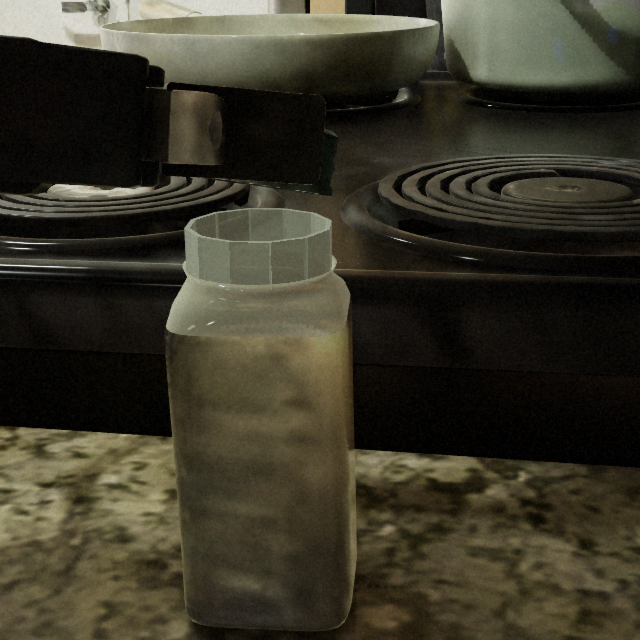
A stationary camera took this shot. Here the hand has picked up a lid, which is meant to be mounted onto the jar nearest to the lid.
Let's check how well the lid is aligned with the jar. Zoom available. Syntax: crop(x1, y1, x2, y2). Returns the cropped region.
crop(130, 70, 420, 360)
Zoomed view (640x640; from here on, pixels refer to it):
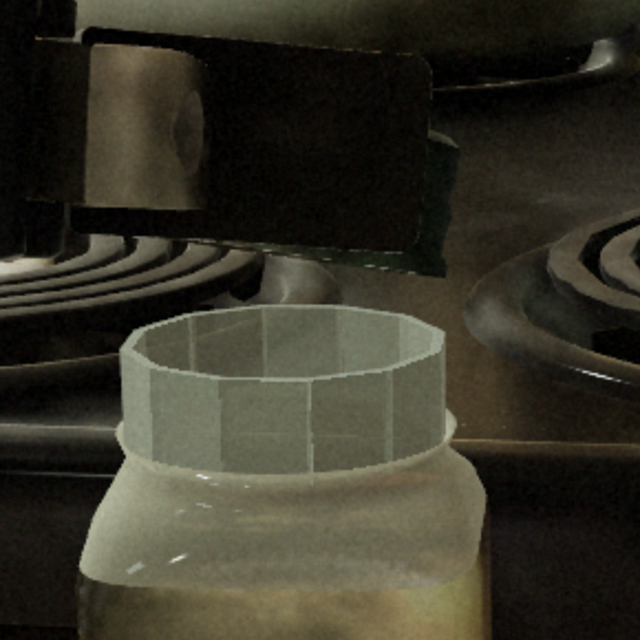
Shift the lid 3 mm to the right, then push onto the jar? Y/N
No. Swing the lid's top 10° to the left and 12° nearer to the camera, pivoting on its lower end. Then make that move, and slide it straight on.
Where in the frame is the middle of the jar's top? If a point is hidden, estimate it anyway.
[284, 340]
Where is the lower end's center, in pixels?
[256, 252]
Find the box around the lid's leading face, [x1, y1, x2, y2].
[66, 224, 445, 280]
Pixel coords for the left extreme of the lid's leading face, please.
[66, 223]
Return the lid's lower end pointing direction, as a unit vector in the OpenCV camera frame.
[-0.15, 0.98, 0.11]
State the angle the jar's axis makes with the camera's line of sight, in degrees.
76°
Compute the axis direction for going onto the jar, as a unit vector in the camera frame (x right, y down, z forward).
[0.01, 0.95, 0.32]
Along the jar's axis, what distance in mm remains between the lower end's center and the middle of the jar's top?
11 mm
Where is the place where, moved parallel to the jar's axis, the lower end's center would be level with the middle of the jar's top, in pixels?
[259, 341]
